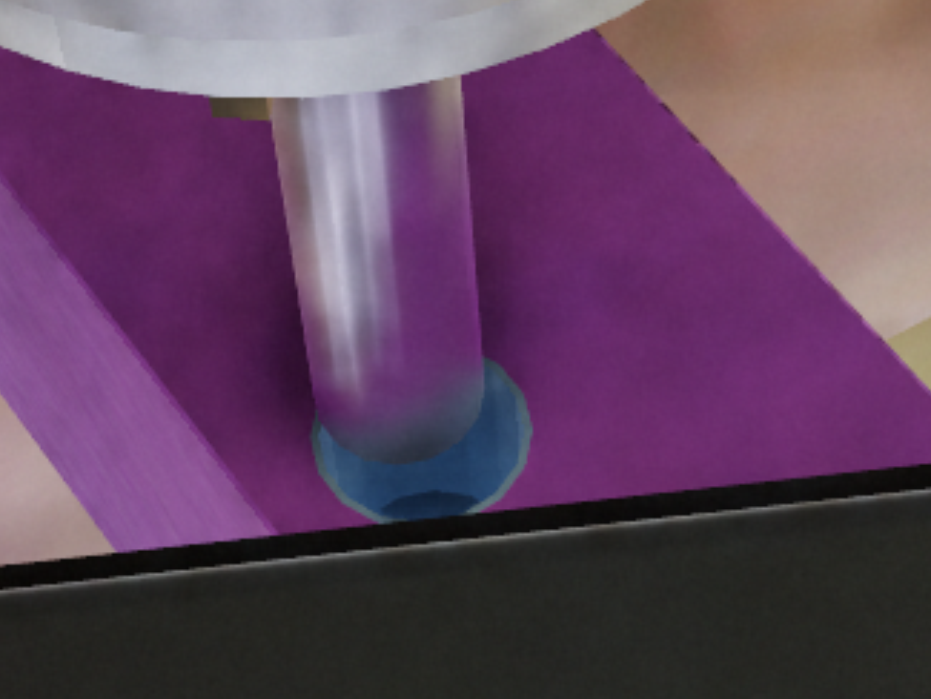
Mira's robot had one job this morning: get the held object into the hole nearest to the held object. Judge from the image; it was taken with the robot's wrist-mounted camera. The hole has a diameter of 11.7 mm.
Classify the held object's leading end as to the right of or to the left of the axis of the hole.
Left
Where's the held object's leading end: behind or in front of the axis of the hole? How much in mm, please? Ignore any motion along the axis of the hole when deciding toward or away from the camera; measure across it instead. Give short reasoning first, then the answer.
Leading end at (398, 391), hole at (421, 433)
Gap along the axis ≈ 0.4 mm
Pushed straight in, it lands at (399, 395)
Its miss has a component of 39.8 px away from the viewer
Scale that way ≈ 14.54 px/mm
Offset = 39.8 / 14.54 = 2.7 mm
Answer: Behind, 2.7 mm
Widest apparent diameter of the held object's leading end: 169 px
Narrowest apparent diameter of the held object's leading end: 142 px
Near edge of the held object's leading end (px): (406, 464)
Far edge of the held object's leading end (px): (391, 320)
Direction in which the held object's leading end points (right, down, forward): [0.12, 0.53, 0.84]
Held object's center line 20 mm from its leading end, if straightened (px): (376, 193)
